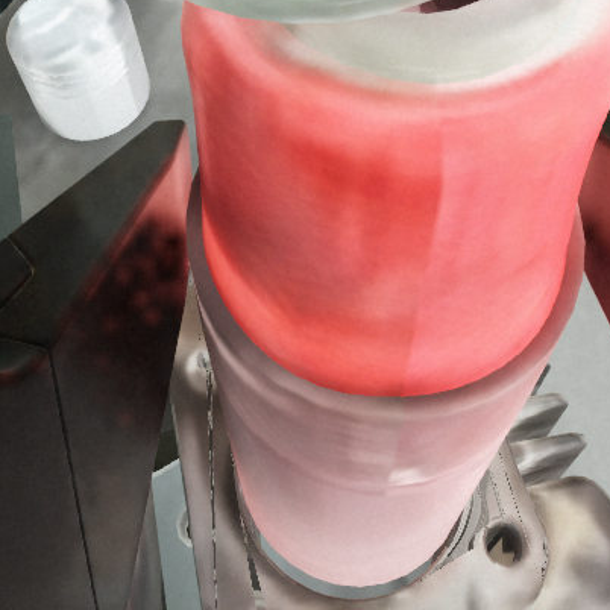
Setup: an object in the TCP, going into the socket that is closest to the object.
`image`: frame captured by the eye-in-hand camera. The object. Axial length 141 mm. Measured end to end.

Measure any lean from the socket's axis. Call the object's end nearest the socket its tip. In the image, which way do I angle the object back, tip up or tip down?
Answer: Tip up

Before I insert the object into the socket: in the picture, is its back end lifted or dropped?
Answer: Lifted

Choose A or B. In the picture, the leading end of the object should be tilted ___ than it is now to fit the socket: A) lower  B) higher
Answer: B

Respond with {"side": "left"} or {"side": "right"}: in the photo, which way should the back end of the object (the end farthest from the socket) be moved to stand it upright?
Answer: {"side": "left"}

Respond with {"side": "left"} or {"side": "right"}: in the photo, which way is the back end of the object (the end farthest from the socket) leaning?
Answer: {"side": "right"}

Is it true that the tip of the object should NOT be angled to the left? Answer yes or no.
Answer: yes
